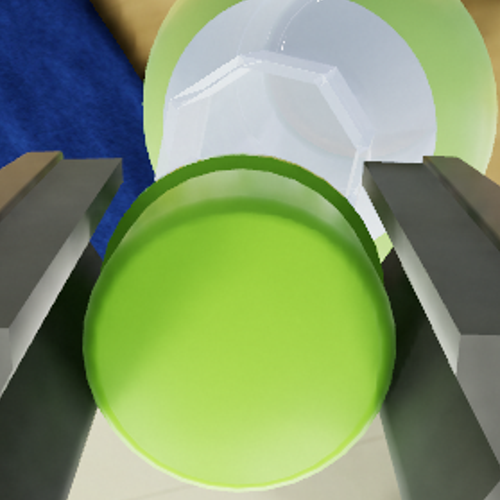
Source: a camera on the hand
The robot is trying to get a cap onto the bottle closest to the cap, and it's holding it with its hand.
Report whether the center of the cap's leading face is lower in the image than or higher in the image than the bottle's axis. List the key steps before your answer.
Leading end at (241, 293), bottle at (259, 163)
Gap along the axis ≈ 9.8 mm
Pushed straight on, it lands at (256, 270)
Its miss has a component of 106.6 px down in the image
Scale that way ≈ 7.78 px/mm
Offset = 106.6 / 7.78 = 13.7 mm
So: lower
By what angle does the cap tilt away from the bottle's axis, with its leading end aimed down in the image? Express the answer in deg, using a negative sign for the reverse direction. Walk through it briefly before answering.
Leading end at (241, 293)
20 mm back along its center line: (239, 348)
If it were straight, that would be at (203, 355)
The difference has a component of 8.9 px up in the image
At about 9.67 px/mm, that's 8.9 / 9.67 = 0.9 mm
Its back end leans asin(0.9 / 20) = 3° that way, so its leading end points down in the image
So: +3
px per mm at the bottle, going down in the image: 8.0
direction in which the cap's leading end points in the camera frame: [0.04, -0.37, 0.93]
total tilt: 10°
